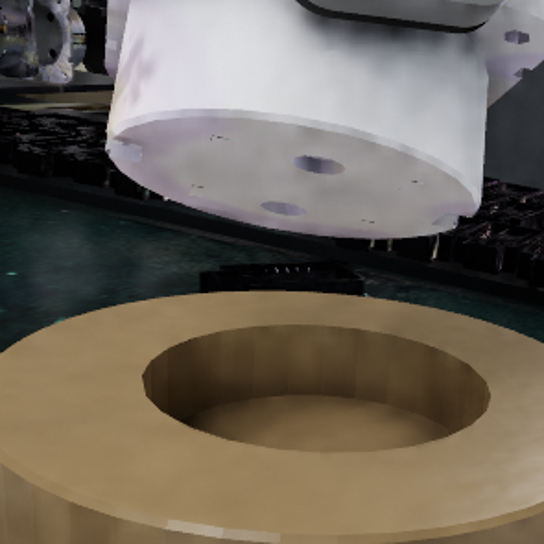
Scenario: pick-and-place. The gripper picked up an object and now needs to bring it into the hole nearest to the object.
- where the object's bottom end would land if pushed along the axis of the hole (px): (291, 381)
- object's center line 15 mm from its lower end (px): (314, 65)
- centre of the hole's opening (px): (323, 378)
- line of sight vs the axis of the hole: 68.4 deg
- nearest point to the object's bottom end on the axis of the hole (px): (333, 190)

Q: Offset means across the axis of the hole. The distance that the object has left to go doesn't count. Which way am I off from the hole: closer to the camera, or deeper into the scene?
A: Closer to the camera.

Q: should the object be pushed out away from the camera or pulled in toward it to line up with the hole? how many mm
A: pushed out away from the camera, 1.3 mm
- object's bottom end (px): (299, 189)

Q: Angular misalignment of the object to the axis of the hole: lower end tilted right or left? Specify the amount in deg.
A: left, 3.5 deg

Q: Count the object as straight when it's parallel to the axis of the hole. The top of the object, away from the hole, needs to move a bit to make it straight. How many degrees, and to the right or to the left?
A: 3.5° to the left

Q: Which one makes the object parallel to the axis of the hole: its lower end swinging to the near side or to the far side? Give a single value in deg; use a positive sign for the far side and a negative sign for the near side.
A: 27.4

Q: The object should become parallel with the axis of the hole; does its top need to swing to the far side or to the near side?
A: near side

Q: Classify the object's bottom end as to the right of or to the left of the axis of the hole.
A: left
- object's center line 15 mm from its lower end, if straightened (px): (305, 51)
